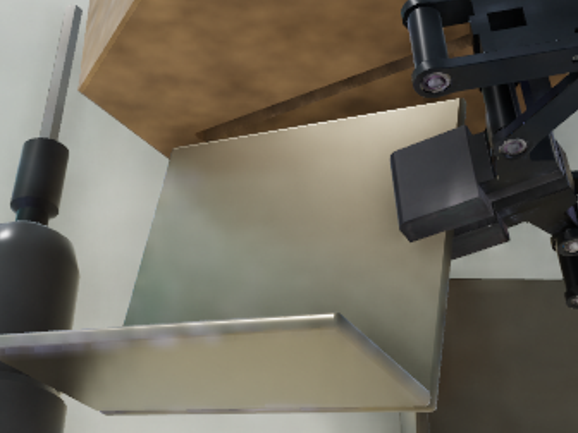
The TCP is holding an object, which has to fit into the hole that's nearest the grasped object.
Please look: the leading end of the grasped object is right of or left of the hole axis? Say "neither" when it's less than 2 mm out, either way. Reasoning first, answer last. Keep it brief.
Leading end at [308, 126], hole at [334, 88]
Gap along the axis ≈ 11.0 mm
Pushed straight in, it lands at [307, 89]
Its miss has a component of 27.1 px left
Scale that way ≈ 4.11 px/mm
Offset = 27.1 / 4.11 = 6.6 mm
Answer: left
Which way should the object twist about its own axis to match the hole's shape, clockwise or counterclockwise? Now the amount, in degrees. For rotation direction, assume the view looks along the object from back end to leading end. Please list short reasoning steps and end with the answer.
Across its leading end, its midline runs from [177, 148] to [461, 99]
Matched to the hole, that would run from [179, 150] to [460, 98]
So it's rolled about 1° clockwise
Answer: counterclockwise, 1 degree
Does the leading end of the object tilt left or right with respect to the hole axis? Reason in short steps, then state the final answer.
Leading end at [308, 126]
50 mm back along its center line: [270, 321]
If it were straight, that would be at [313, 321]
The difference has a component of 43.7 px left
At about 4.74 px/mm, that's 43.7 / 4.74 = 9.2 mm
Its back end leans asin(9.2 / 50) = 11° that way, so its leading end points right
Answer: right
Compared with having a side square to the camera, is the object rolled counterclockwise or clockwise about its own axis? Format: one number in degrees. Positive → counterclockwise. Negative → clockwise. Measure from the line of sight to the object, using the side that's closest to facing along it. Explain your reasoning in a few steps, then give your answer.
Across its leading end, its midline runs from [177, 148] to [461, 99]
Square to the camera, that would run from [146, 93] to [468, 158]
So it's rolled about 36° counterclockwise
Answer: 36
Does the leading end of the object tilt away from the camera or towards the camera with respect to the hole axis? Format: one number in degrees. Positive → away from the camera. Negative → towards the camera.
-1
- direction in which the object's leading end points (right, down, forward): [0.15, -0.85, 0.50]
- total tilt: 11 degrees
